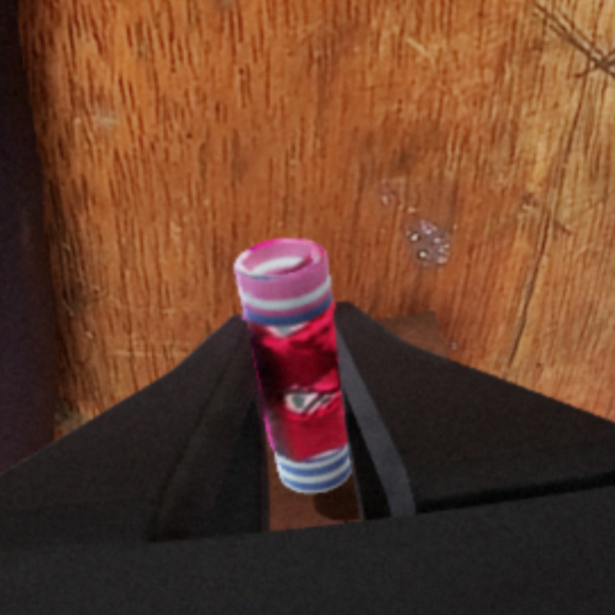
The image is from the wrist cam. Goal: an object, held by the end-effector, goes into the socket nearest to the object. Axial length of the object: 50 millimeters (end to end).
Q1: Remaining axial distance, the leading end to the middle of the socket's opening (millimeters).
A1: 9 mm
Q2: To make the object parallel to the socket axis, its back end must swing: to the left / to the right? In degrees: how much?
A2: 0°
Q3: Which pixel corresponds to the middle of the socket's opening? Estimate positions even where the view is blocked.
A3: (352, 496)
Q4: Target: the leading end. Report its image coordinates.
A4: (315, 470)
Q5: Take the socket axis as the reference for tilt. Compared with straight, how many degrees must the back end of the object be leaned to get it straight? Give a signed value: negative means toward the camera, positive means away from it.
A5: +11°
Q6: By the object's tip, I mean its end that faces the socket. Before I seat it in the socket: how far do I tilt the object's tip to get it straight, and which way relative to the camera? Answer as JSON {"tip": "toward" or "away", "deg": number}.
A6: {"tip": "toward", "deg": 11}
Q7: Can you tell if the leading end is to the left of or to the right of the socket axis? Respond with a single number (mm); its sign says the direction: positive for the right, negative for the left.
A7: -6
